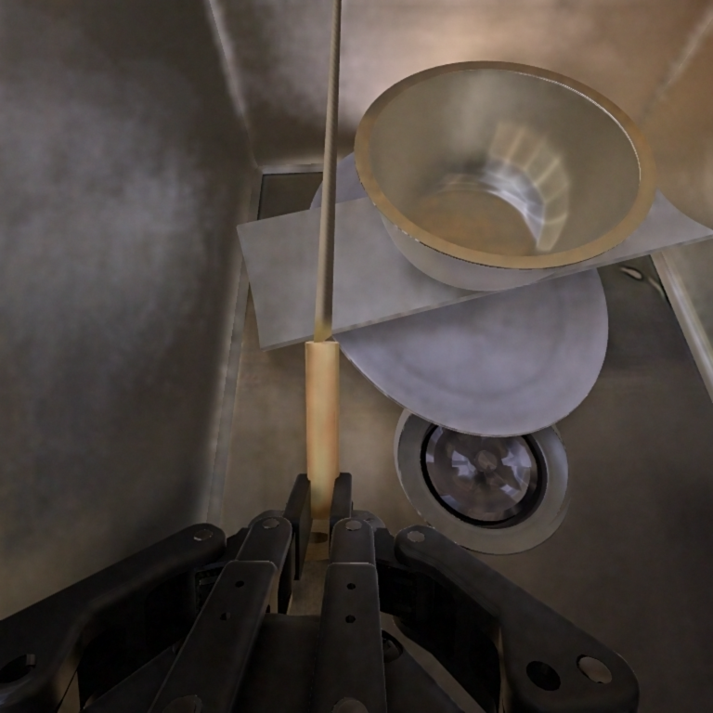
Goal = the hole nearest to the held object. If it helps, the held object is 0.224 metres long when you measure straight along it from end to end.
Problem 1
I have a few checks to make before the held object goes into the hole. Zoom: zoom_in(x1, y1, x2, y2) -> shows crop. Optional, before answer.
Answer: zoom_in(230, 380, 430, 580)
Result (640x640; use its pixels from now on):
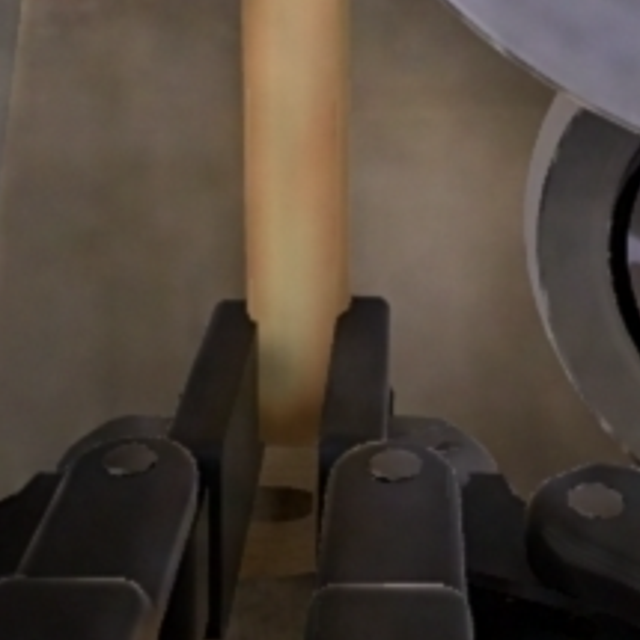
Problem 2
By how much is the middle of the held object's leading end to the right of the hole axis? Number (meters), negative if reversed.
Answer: 0.005
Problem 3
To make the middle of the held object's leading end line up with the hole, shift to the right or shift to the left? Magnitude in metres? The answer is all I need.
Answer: left, 0.005 m
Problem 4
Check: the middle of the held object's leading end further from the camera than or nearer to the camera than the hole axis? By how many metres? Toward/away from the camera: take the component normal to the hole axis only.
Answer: nearer, 0.003 m
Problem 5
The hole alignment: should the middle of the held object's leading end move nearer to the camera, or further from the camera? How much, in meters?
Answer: further, 0.003 m
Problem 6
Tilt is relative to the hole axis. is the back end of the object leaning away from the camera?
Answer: no
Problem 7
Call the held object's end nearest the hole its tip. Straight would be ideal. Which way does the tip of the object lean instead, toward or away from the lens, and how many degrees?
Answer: Away from the lens, 14°
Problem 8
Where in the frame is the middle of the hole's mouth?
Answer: (258, 503)
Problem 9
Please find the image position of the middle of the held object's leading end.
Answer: (299, 424)
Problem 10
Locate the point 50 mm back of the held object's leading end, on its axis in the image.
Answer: (305, 48)
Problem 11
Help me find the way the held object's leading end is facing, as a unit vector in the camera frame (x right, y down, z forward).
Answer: [-0.03, 0.99, 0.15]
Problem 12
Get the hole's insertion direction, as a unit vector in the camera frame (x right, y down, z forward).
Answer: [0.00, 1.00, -0.09]
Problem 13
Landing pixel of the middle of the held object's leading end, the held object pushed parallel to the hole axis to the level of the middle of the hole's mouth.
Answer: (299, 511)
